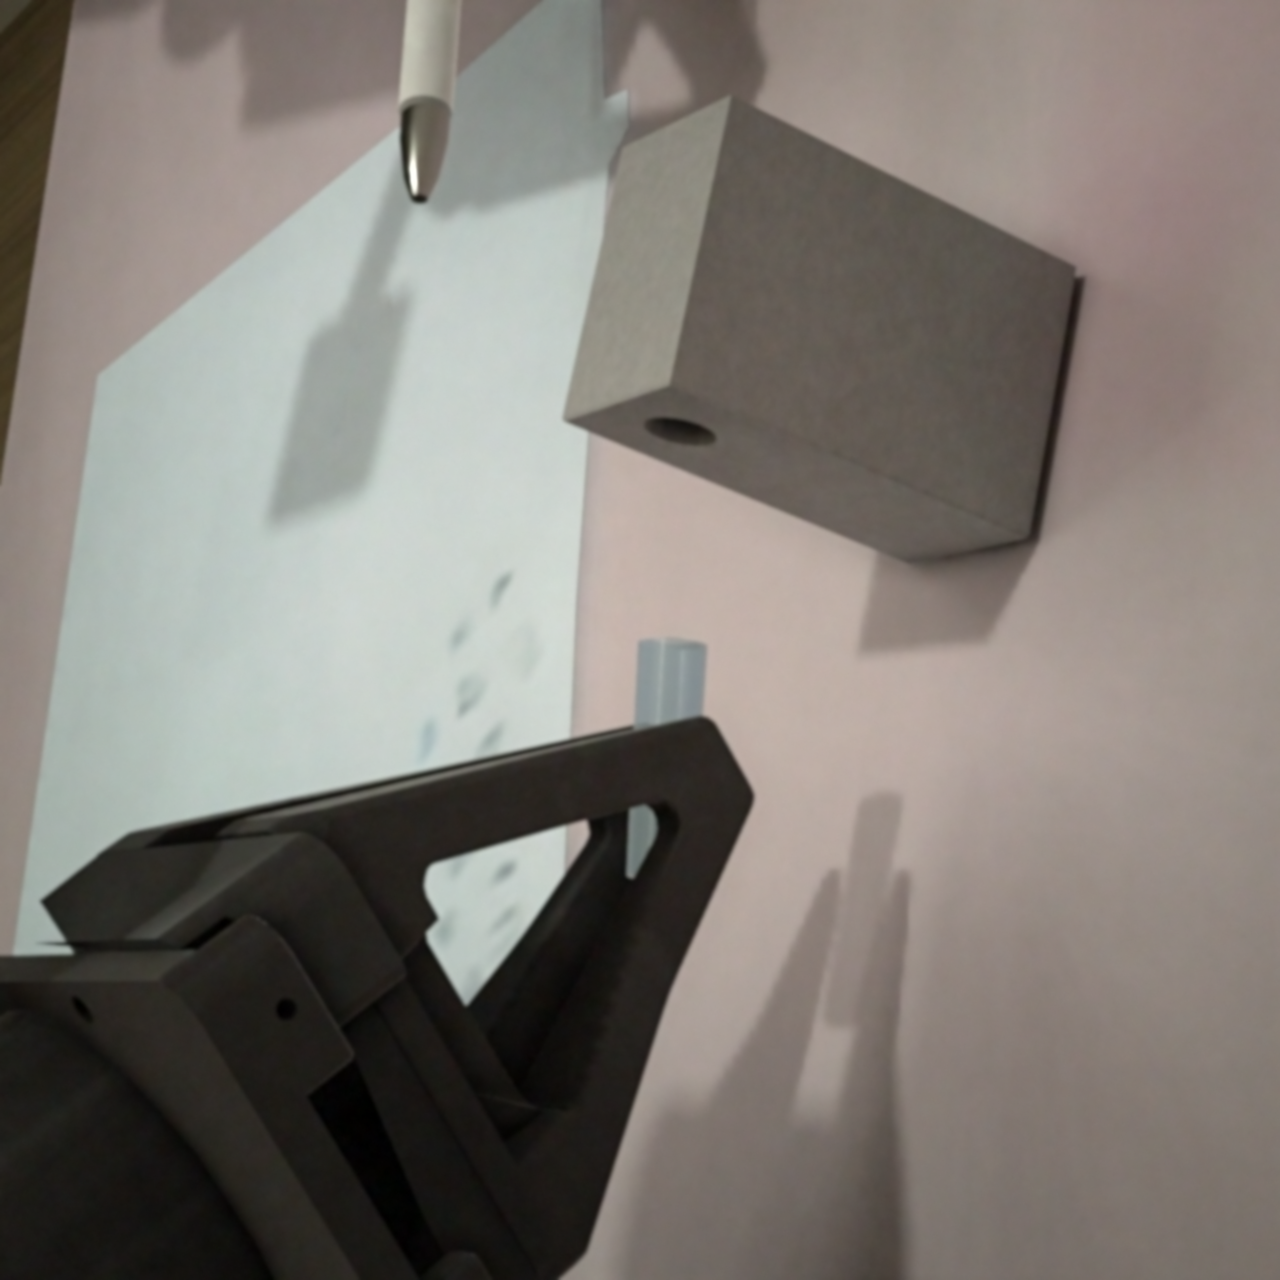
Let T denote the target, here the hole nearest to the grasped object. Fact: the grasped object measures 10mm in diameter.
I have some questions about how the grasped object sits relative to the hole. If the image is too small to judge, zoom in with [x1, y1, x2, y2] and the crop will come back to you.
[470, 350, 970, 850]
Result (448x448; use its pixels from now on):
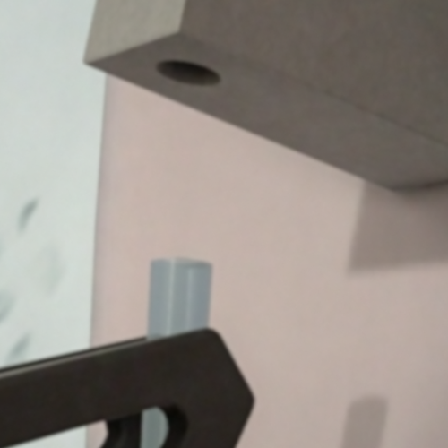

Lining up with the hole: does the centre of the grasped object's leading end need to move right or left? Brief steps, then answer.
Leading end at x=181, y=260, hole at x=188, y=73
Gap along the axis ≈ 27.6 mm
Pushed straight in, it lands at x=215, y=97
Its miss has a component of 32.1 px right
Scale that way ≈ 6.3 px/mm
Offset = 32.1 / 6.3 = 5.1 mm
Answer: Left

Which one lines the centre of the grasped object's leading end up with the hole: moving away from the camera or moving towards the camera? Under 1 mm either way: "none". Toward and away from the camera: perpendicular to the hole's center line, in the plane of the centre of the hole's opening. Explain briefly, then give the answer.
Leading end at x=181, y=260, hole at x=188, y=73
Gap along the axis ≈ 27.6 mm
Pushed straight in, it lands at x=215, y=97
Its miss has a component of 18.2 px away from the camera
Scale that way ≈ 2.05 px/mm
Offset = 18.2 / 2.05 = 8.9 mm
Answer: Towards

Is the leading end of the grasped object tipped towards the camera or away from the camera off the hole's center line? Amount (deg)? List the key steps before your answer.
Leading end at x=181, y=260
10 mm back along its center line: x=178, y=323
If it were straight, that would be at x=169, y=320
The difference has a component of 1.5 px away from the camera
At about 1.5 px/mm, that's 1.5 / 1.5 = 1.0 mm
Its rear end leans asin(1.0 / 10) = 6° that way, so its leading end points towards the camera
Answer: Towards, 6 deg

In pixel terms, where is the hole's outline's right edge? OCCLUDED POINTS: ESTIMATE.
x=221, y=80

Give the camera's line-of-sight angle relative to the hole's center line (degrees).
71 deg

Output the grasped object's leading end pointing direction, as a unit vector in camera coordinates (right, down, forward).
[0.06, -0.99, 0.16]

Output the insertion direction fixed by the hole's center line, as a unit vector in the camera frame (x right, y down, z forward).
[0.20, -0.95, 0.26]
